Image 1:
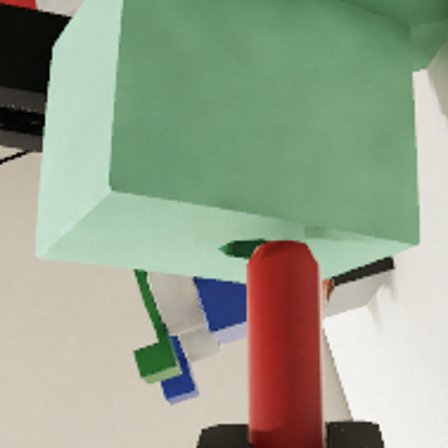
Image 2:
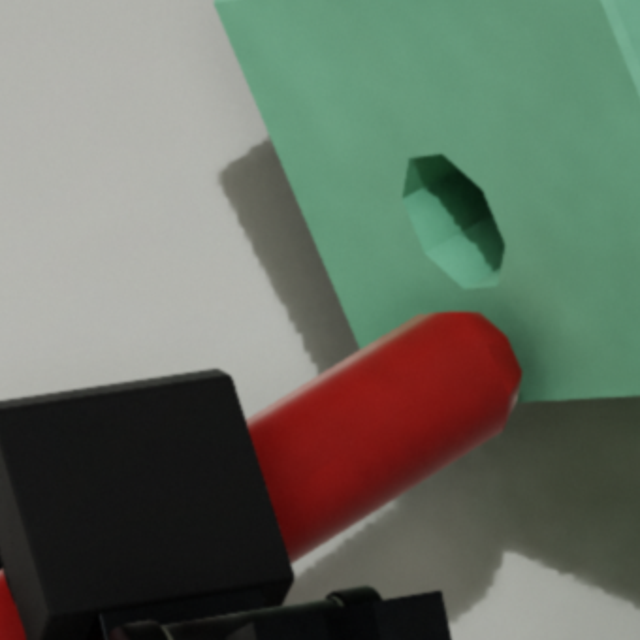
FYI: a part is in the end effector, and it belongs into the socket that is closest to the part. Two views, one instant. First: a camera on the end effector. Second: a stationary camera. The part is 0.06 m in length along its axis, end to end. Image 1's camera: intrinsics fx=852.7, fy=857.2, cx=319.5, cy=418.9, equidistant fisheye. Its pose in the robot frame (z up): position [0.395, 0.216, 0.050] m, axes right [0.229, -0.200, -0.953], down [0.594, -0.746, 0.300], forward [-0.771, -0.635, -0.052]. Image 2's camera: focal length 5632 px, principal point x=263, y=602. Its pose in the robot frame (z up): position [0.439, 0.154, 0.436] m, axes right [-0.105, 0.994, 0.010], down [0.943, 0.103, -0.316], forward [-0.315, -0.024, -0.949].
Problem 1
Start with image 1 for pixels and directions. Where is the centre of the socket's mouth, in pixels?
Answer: x=255, y=249

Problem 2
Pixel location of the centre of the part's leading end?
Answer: x=283, y=246

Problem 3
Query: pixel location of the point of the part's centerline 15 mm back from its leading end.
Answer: x=285, y=349

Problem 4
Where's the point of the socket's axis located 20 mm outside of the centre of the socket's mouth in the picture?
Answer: x=255, y=378

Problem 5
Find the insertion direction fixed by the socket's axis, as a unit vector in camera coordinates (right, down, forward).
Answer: [-0.01, -1.00, 0.08]

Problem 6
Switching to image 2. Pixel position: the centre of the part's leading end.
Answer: x=490, y=354

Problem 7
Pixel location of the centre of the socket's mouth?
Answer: x=453, y=222

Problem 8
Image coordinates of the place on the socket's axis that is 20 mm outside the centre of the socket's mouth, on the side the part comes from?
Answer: x=250, y=337

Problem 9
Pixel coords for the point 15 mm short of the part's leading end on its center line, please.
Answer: x=341, y=446

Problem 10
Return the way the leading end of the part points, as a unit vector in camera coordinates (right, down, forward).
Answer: [0.75, -0.47, 0.46]

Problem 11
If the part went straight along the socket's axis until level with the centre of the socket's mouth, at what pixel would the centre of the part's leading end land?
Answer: x=511, y=341

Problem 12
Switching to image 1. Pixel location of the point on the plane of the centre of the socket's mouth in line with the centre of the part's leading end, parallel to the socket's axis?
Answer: x=283, y=232

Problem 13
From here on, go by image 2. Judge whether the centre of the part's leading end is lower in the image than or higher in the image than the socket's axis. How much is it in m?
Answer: Lower, 0.010 m

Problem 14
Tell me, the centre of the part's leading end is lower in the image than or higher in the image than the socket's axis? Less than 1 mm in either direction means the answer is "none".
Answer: Lower

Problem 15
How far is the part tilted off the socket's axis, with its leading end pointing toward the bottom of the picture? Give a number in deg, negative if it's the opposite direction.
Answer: -1

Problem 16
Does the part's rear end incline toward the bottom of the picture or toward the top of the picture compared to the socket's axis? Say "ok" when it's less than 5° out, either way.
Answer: ok

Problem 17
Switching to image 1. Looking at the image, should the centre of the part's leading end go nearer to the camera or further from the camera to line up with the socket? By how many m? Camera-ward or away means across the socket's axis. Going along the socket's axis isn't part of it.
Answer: Further, 0.009 m

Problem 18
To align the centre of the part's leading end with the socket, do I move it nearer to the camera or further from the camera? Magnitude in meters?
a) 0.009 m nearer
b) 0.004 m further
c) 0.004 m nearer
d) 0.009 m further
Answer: d

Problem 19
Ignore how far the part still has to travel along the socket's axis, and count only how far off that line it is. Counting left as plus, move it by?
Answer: 4 mm

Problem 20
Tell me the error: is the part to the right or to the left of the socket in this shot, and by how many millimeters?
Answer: To the right, 4 millimeters
